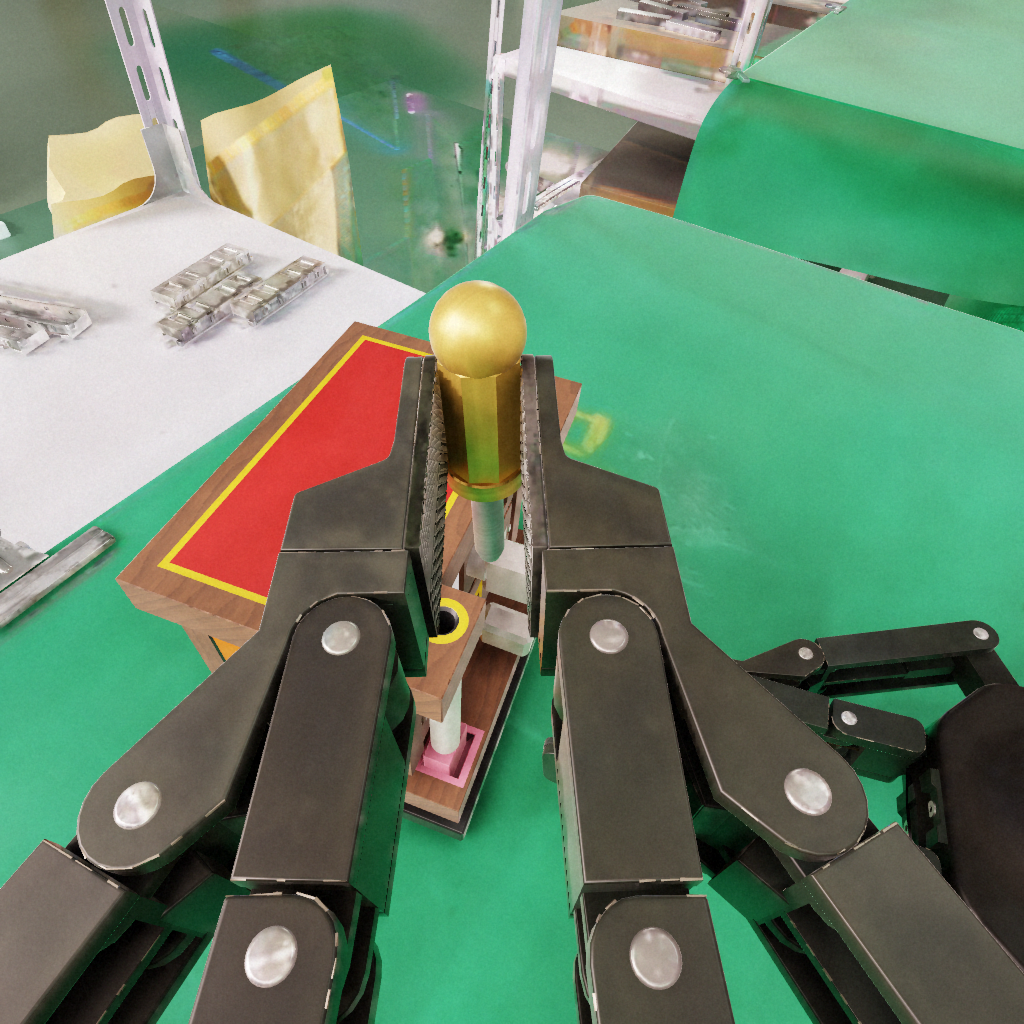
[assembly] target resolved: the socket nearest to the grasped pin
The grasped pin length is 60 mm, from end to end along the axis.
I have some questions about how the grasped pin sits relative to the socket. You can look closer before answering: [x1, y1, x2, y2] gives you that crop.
[330, 450, 630, 750]
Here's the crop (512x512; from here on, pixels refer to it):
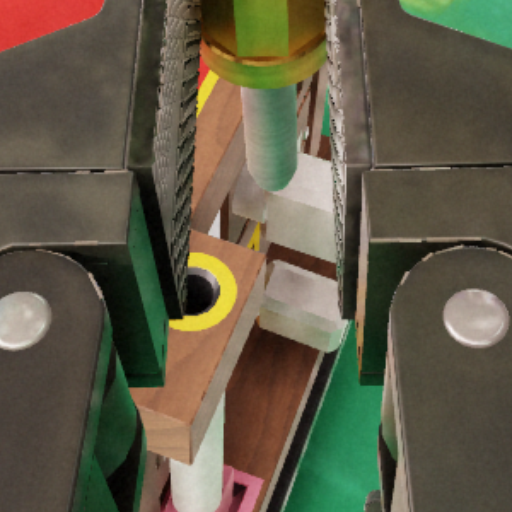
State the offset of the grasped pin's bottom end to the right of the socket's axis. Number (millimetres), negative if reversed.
+10.3
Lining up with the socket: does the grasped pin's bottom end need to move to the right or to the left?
Left
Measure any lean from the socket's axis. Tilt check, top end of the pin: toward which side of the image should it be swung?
Right
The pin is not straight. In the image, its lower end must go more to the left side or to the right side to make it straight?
left
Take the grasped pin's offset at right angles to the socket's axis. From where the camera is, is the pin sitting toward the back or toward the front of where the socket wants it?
front
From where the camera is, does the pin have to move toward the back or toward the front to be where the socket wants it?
back
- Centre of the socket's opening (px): (191, 290)
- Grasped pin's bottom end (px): (273, 178)
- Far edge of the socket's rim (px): (192, 268)
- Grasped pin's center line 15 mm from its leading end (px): (269, 97)
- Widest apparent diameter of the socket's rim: 50 px
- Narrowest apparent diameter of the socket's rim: 43 px
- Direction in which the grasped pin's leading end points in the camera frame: [0.01, 0.65, 0.76]
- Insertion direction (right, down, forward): [-0.07, 0.64, 0.76]
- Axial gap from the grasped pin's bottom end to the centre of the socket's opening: 32.6 mm
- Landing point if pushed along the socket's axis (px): (262, 313)
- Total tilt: 4.7°
